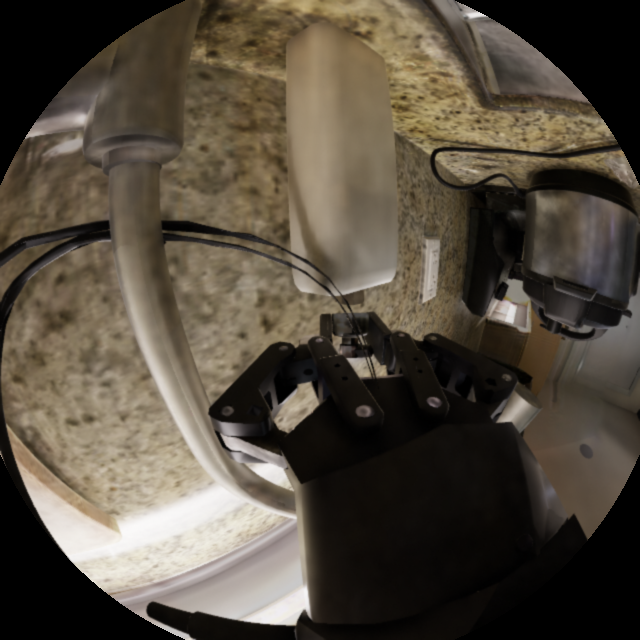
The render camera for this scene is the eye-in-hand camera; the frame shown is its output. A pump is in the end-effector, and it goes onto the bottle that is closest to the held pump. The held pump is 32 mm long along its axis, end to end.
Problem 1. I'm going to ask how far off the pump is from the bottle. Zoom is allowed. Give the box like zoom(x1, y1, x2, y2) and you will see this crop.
zoom(290, 270, 400, 380)
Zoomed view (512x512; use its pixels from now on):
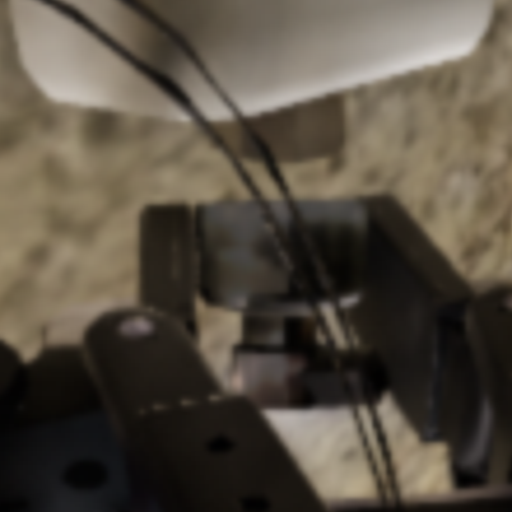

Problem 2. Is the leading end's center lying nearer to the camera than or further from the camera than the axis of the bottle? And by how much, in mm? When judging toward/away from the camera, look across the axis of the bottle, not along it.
Unclear from this view: somewhere between 8.0 mm nearer and 2.0 mm further. I'd look again from closer, or from another side.

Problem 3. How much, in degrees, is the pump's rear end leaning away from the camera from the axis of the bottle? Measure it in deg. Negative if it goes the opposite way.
-18.5
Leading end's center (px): [280, 196]
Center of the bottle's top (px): [278, 142]
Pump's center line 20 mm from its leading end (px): [279, 332]
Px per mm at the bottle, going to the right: 7.0
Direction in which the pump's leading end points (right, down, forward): [0.00, -1.00, -0.06]
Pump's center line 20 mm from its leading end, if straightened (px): [277, 319]
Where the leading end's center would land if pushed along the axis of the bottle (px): [281, 142]
